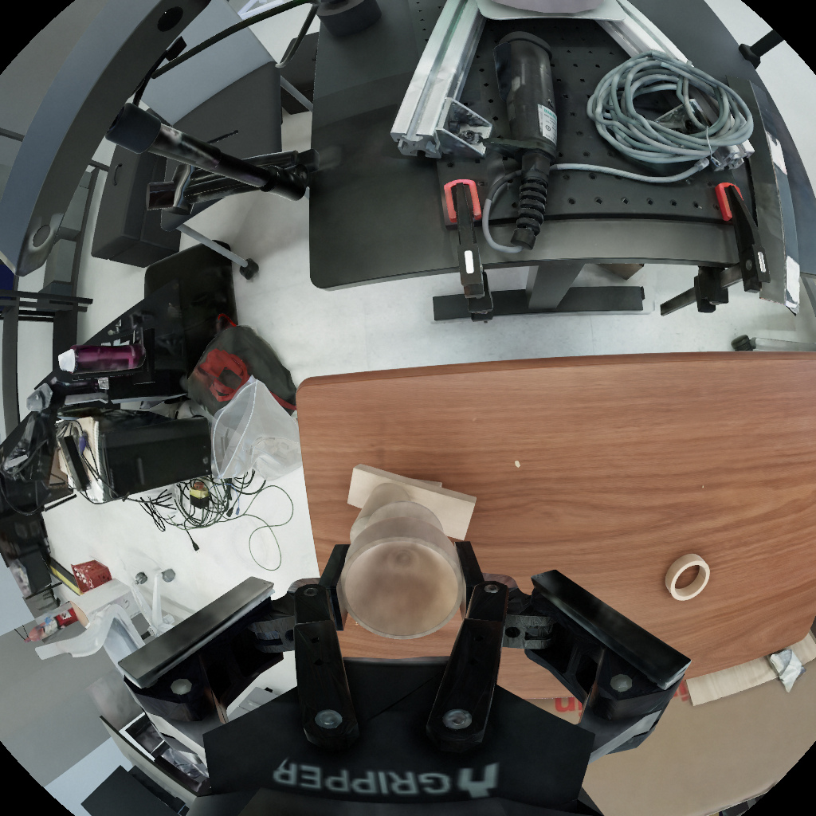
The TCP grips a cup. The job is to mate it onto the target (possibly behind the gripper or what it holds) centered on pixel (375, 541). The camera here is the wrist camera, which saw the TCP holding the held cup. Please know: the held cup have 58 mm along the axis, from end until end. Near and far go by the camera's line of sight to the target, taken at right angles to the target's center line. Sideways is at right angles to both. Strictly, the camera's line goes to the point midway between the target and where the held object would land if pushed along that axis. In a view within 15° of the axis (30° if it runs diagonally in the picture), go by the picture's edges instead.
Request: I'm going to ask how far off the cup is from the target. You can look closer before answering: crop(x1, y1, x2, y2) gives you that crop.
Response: crop(320, 450, 530, 660)
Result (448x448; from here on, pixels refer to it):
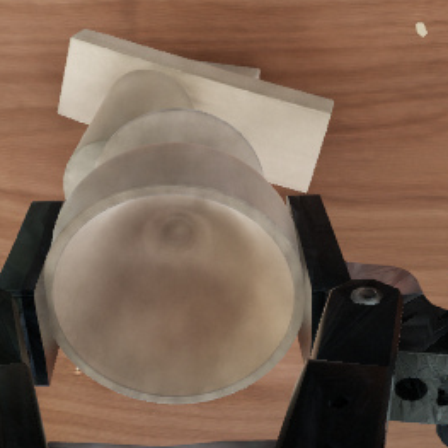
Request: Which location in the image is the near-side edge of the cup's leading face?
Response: (225,119)
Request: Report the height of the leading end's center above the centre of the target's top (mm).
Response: 6 mm
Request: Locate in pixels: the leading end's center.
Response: (178,186)
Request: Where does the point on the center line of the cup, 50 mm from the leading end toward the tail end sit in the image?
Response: (173,283)
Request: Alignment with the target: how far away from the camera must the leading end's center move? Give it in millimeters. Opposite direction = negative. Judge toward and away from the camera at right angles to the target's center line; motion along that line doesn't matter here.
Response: 16
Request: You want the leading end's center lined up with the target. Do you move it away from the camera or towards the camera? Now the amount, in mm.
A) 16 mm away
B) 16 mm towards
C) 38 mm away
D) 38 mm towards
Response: A
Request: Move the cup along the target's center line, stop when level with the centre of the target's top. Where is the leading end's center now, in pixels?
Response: (184,177)
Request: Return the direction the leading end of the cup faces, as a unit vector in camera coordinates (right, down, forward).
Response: [0.01, -0.02, 1.00]
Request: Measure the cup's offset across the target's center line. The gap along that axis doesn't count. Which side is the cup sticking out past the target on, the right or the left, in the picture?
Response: right
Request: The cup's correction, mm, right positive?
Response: -11 mm
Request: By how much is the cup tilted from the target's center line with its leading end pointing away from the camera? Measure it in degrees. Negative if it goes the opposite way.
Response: 11.7
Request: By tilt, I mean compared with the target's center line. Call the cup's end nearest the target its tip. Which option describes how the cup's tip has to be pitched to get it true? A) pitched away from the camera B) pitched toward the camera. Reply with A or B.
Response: B
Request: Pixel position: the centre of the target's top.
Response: (117,194)
